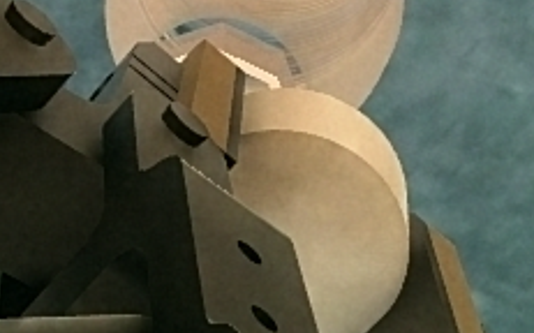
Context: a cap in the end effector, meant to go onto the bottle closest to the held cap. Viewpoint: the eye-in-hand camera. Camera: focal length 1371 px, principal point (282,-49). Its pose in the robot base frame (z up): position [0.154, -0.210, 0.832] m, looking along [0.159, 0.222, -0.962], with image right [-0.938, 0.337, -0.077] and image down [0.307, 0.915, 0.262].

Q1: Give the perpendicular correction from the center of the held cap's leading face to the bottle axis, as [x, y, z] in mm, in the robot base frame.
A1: [10.3, -6.6, 0.0]
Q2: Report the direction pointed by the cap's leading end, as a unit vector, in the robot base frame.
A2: [0.01, -0.02, -1.00]
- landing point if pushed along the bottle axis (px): (295,154)
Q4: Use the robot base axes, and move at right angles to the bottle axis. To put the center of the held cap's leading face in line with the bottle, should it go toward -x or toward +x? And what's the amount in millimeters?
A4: 10 mm +x
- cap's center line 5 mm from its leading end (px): (285,216)
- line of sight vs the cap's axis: 27 degrees
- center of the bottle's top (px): (209,132)
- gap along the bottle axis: 14 mm
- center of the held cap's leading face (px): (287,198)
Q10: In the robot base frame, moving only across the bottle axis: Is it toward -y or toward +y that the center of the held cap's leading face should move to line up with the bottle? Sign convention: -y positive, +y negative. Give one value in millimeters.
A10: 7
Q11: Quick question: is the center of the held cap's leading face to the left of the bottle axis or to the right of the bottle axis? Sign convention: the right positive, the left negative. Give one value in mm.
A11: 12
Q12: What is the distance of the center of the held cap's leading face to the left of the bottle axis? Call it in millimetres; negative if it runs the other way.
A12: -12
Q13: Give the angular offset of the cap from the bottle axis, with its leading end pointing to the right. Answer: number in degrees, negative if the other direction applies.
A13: -1
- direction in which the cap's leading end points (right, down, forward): [0.07, -0.28, 0.96]
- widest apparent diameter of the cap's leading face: 237 px
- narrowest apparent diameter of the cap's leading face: 214 px
